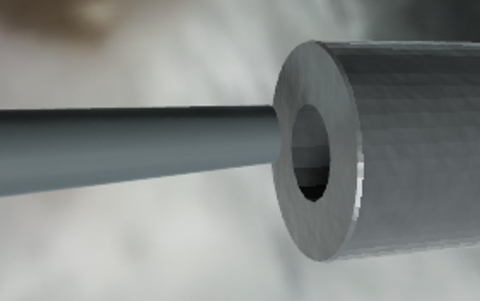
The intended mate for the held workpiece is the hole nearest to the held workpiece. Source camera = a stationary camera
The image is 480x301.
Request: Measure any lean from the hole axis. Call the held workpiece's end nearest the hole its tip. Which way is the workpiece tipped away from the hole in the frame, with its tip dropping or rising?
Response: rising
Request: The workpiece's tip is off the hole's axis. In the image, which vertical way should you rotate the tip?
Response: Down
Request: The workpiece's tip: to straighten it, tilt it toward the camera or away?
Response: Away, by 4°.
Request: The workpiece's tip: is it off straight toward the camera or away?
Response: Toward, by 4°.
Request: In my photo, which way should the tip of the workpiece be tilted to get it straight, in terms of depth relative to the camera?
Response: Away from the camera
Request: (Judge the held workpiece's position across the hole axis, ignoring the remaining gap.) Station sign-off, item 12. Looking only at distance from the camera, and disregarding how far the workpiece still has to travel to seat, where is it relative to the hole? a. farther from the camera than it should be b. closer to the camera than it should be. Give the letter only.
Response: b
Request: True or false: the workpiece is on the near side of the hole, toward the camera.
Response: True
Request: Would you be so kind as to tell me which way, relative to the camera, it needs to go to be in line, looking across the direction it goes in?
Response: Away from the camera
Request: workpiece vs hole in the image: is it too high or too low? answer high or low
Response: high
